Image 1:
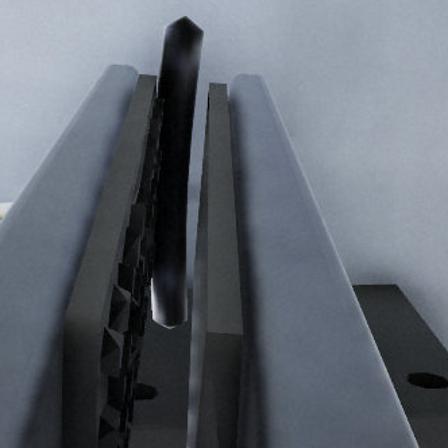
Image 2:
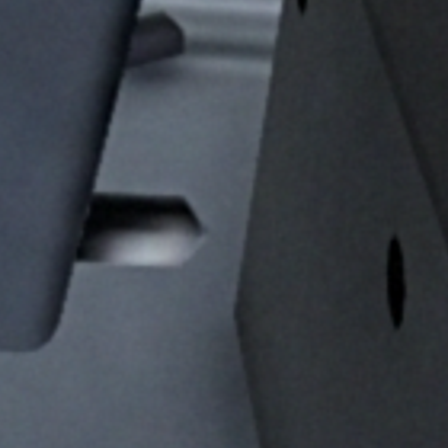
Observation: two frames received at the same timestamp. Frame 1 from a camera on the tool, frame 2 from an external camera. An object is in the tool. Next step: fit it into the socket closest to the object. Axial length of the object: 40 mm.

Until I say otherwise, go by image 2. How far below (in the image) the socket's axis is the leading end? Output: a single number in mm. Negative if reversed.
-2.1
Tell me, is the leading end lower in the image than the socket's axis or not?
no
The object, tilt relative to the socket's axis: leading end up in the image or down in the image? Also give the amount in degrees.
down, 2.1°
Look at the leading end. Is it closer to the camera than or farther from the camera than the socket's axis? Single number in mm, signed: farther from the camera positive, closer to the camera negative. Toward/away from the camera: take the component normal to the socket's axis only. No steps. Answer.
3.5
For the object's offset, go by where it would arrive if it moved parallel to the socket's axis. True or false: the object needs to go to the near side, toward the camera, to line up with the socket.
True
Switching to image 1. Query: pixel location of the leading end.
[168, 329]
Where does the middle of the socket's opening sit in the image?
[135, 391]
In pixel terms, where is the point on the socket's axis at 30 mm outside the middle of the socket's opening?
[138, 174]
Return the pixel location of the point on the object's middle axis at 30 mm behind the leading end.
[179, 102]
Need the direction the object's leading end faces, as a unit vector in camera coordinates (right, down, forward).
[-0.05, 0.94, 0.34]
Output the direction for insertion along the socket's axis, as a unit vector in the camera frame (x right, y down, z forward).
[-0.03, 0.95, 0.30]
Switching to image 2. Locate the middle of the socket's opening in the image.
[395, 281]
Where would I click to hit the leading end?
[211, 234]
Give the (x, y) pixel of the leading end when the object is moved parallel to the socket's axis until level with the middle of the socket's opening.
[384, 241]
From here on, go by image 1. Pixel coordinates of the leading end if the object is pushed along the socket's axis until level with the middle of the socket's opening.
[167, 391]
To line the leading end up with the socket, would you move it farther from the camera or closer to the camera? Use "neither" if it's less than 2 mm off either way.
neither
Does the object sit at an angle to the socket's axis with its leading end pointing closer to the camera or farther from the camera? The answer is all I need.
farther
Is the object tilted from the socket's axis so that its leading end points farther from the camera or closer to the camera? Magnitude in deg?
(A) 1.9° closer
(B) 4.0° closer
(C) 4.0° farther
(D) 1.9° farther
D
